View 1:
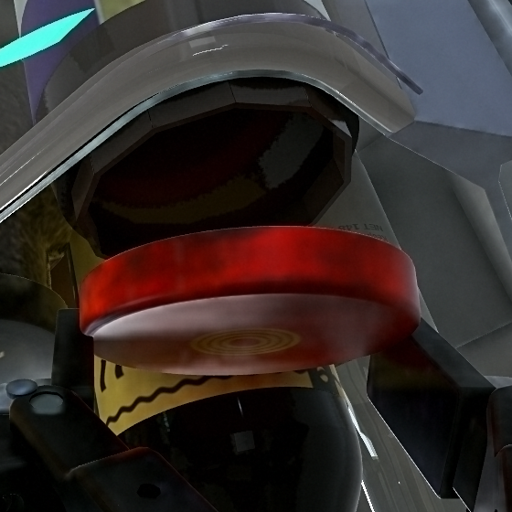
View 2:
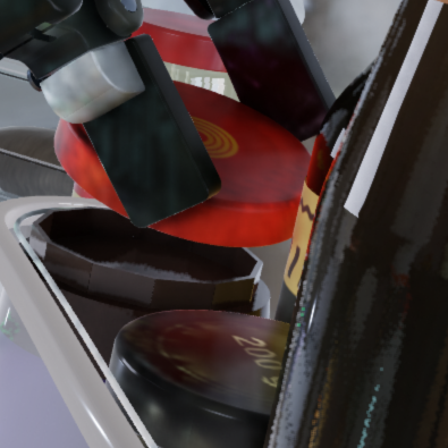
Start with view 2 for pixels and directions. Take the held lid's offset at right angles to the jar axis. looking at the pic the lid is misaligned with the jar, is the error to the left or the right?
to the right
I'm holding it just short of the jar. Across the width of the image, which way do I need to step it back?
To the left.
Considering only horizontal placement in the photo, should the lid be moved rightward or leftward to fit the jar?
It should be moved leftward.
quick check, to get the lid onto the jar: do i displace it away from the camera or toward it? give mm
away from the camera, 0.9 mm
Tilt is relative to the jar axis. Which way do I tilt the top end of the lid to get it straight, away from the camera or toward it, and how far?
Away from the camera, 13 degrees
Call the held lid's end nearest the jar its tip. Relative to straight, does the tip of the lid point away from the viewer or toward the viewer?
away
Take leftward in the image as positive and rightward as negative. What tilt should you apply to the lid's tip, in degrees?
-6°
